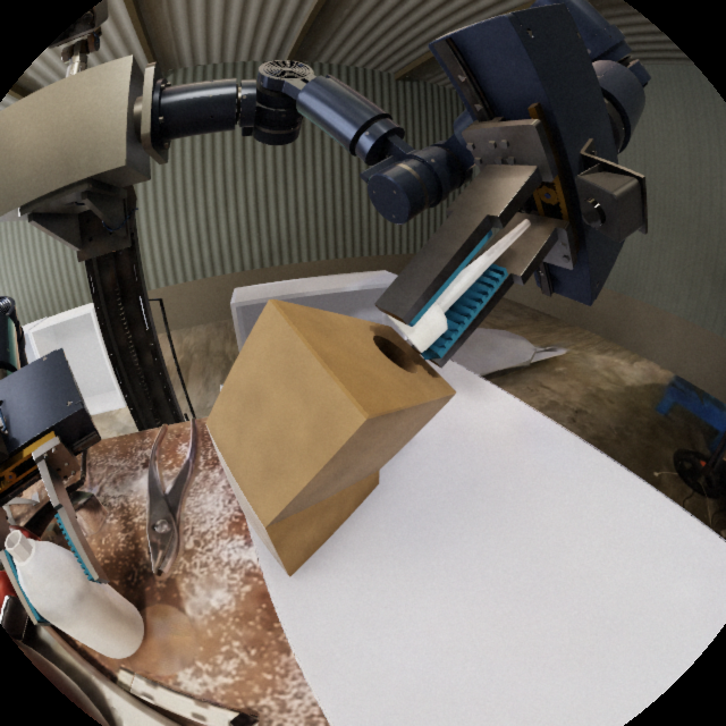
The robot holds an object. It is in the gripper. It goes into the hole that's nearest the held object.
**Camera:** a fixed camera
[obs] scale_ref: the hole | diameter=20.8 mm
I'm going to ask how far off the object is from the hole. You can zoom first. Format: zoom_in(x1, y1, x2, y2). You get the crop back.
zoom_in(360, 170, 600, 410)
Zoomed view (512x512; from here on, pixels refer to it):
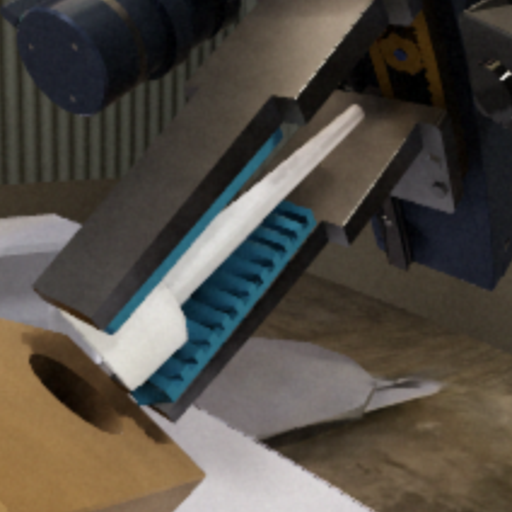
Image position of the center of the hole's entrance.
(77, 393)
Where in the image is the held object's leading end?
(95, 350)
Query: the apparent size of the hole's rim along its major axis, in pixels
120 px
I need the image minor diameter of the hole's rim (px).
33 px
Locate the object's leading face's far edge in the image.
(93, 350)
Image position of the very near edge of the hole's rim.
(66, 407)
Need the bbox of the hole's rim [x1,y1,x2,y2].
[29, 353, 123, 434]
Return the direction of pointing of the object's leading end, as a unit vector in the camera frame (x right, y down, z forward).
[-0.74, 0.66, 0.13]
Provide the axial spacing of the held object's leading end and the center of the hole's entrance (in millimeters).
7.3 mm
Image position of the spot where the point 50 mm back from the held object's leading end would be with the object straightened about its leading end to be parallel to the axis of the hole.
(274, 125)
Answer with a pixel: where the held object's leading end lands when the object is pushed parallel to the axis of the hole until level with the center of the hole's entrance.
(70, 381)
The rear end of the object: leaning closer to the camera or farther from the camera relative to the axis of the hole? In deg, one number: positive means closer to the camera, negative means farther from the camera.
-14
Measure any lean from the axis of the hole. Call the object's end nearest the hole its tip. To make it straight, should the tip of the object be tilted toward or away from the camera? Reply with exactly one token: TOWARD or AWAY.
AWAY
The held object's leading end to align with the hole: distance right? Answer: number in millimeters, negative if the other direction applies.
2.2
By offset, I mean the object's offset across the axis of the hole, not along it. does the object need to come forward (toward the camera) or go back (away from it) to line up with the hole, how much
forward, 2.8 mm
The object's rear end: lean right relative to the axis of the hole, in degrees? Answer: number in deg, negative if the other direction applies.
9
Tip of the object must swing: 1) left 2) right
2
